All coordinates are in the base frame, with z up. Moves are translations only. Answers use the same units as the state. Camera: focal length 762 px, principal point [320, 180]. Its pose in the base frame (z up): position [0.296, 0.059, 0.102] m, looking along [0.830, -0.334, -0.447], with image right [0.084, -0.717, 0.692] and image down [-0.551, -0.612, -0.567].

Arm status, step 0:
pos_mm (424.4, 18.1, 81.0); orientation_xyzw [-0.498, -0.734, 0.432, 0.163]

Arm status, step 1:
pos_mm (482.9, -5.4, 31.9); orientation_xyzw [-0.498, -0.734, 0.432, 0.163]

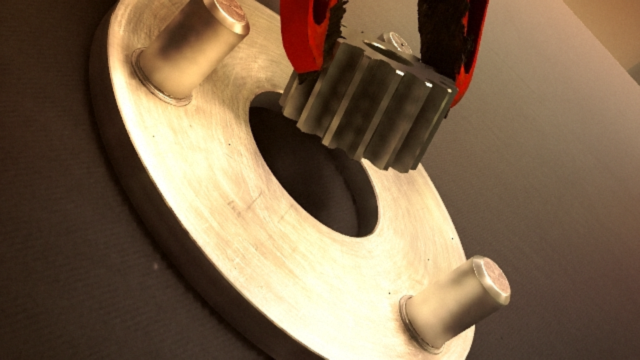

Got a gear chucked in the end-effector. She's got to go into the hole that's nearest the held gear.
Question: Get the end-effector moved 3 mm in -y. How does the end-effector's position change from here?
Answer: (0.0, -3.0, 0.0)
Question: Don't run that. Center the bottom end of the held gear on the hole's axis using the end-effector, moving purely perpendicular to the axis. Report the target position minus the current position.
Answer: (-1.3, 0.3, 0.0)
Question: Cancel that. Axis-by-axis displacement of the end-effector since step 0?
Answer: (58.5, -23.5, -49.1)
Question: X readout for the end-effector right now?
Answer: 482.9 mm
